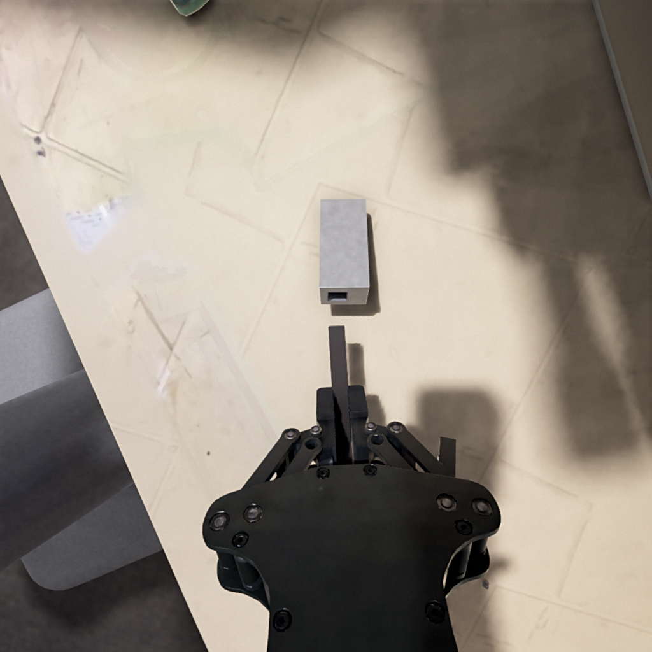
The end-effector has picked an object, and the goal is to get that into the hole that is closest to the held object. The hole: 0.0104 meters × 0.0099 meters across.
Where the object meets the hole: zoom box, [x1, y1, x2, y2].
[260, 260, 390, 390]
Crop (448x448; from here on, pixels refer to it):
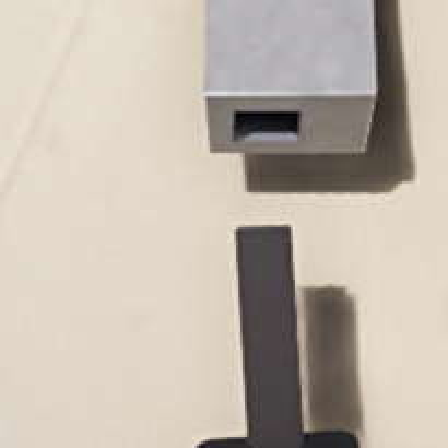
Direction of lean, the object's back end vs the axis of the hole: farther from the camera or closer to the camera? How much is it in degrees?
farther, 23°
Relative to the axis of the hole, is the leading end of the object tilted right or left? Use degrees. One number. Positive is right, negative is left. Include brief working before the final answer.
Leading end at (263, 226)
20 mm back along its center line: (269, 370)
If it were straight, that would be at (264, 367)
The difference has a component of 5.6 px right
At about 7.4 px/mm, that's 5.6 / 7.4 = 0.8 mm
Its back end leans asin(0.8 / 20) = 2° that way, so its leading end points left
Answer: -2
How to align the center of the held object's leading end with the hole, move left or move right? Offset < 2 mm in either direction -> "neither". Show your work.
Leading end at (263, 226), hole at (266, 126)
Gap along the axis ≈ 17.8 mm
Pushed straight in, it lands at (262, 109)
Its miss has a component of 3.4 px left
Scale that way ≈ 6.9 px/mm
Offset = 3.4 / 6.9 = 0.5 mm
Answer: neither
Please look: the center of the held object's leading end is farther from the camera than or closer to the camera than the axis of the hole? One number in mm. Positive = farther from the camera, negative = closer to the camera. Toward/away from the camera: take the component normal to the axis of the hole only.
-5.7
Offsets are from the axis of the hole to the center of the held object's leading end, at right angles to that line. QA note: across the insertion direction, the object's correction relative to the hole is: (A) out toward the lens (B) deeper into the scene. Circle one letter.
B
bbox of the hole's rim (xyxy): [232, 110, 301, 141]
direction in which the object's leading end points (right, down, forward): [-0.04, -1.00, -0.04]
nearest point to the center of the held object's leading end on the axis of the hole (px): (267, 240)
